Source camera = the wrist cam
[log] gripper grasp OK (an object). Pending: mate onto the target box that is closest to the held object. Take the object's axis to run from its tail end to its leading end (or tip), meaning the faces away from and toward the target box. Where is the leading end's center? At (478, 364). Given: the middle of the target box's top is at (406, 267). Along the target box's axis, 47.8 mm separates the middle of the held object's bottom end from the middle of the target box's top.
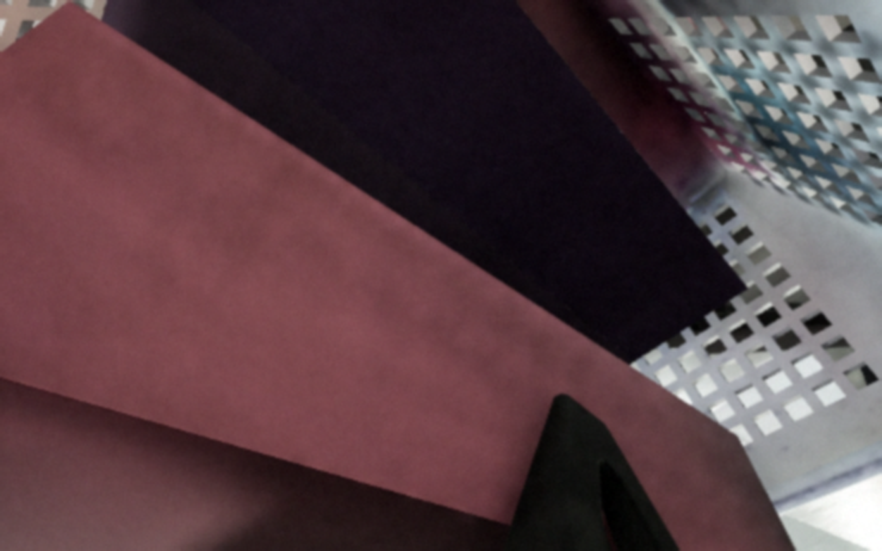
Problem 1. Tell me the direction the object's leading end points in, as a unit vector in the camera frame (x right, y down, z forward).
[-0.07, -0.71, 0.70]

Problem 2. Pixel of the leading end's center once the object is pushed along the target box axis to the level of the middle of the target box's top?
(461, 259)

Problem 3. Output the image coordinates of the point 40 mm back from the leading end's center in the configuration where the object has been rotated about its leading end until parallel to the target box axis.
(502, 506)

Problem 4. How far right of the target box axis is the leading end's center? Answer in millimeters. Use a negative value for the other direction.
19.4

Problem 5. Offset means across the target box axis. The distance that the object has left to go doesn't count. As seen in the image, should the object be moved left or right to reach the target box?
Left

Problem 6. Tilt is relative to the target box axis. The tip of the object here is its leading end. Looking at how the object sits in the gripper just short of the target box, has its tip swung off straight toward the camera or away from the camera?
Its tip has swung 6° toward the camera.

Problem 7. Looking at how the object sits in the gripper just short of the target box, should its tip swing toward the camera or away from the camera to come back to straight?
Its tip should swing 6° away from the camera.

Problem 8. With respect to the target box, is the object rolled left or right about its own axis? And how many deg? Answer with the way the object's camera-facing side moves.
left, 2 degrees

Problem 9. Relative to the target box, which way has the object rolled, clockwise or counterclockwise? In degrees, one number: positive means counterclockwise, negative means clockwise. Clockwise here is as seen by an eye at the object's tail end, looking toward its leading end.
2
